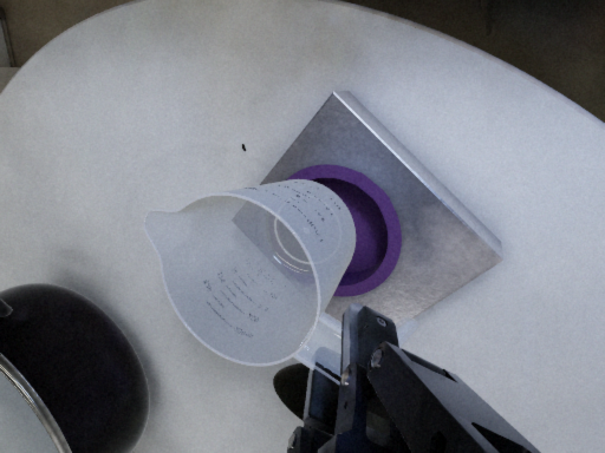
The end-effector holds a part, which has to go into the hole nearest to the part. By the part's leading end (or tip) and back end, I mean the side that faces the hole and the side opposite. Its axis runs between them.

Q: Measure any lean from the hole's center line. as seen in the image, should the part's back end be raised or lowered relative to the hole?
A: it should be lowered.
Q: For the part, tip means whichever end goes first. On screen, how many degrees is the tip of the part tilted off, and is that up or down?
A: 3°, down
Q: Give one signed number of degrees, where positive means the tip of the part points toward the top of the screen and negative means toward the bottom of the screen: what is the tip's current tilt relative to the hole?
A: -3
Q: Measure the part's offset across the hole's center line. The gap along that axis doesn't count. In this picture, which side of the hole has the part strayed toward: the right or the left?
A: It has strayed toward the left.
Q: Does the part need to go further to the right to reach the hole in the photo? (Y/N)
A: Y
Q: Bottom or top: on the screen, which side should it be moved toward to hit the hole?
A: bottom
